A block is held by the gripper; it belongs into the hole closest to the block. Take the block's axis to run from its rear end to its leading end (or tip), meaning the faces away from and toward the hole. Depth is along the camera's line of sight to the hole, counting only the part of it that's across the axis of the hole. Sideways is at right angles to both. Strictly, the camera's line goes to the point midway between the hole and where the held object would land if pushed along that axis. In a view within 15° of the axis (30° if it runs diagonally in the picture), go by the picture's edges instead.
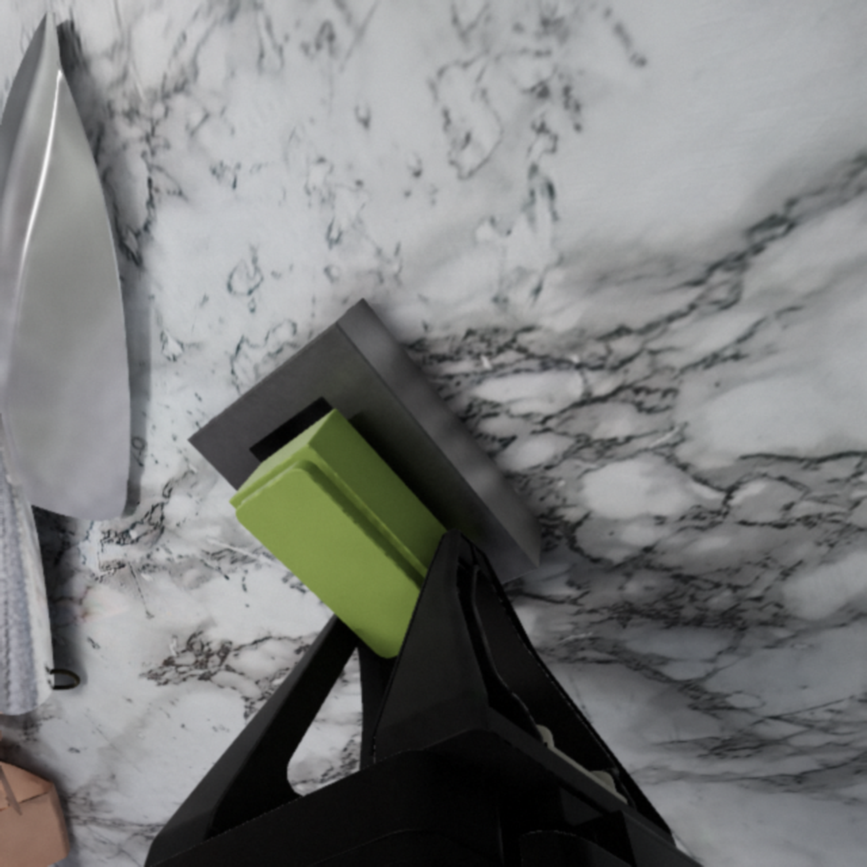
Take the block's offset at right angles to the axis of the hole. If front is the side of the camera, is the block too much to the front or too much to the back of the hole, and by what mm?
Too much to the front, 5 mm.

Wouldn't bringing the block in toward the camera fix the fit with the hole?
No

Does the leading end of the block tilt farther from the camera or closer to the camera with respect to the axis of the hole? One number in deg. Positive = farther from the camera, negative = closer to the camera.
0

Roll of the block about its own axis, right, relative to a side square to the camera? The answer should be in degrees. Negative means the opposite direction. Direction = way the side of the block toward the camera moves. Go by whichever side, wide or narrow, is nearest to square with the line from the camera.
27

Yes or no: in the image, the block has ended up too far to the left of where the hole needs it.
No

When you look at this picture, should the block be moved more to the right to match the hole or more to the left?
left

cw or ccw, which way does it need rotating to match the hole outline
cw

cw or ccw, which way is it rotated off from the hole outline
ccw

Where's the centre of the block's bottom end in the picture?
[373, 516]

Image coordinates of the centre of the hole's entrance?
[355, 503]

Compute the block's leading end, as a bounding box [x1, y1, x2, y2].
[261, 407, 483, 606]

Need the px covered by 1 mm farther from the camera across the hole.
2.5

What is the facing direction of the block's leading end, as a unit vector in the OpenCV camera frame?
[0.21, -0.49, 0.85]

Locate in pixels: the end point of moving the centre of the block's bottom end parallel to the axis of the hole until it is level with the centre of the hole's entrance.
[380, 501]

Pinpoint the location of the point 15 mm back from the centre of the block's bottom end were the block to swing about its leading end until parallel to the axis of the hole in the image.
[355, 550]

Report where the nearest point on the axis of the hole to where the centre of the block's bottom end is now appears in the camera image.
[347, 517]
